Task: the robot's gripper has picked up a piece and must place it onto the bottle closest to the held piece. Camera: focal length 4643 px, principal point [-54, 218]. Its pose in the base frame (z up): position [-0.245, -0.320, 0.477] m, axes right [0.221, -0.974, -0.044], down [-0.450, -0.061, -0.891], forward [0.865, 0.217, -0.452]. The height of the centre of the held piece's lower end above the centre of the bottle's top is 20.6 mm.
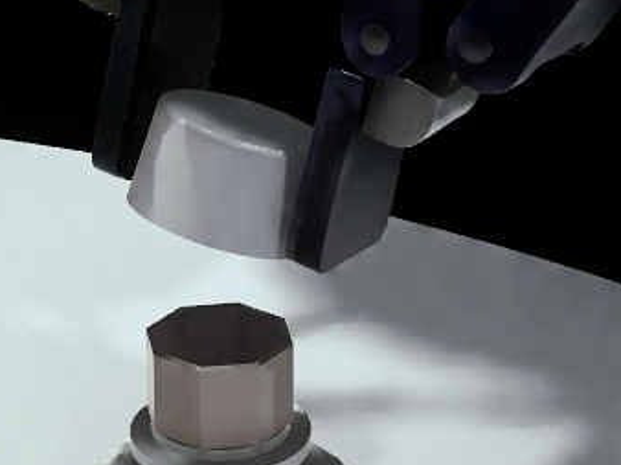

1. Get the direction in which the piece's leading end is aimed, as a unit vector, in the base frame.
[-0.24, 0.27, -0.93]

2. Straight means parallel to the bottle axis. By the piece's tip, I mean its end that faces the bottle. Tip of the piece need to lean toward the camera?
No

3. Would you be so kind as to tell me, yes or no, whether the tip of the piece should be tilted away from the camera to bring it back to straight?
Yes

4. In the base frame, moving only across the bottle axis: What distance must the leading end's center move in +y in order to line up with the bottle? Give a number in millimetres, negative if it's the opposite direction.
-0.3

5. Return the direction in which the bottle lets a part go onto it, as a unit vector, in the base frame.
[0.00, 0.00, -1.00]

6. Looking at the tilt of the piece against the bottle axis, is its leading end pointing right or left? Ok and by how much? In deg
left, 18°
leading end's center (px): [215, 223]
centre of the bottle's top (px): [218, 335]
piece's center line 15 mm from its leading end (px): [242, 138]
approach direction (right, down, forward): [0.04, 0.89, 0.45]
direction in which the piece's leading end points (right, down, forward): [-0.27, 0.92, 0.27]
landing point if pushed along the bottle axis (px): [217, 334]
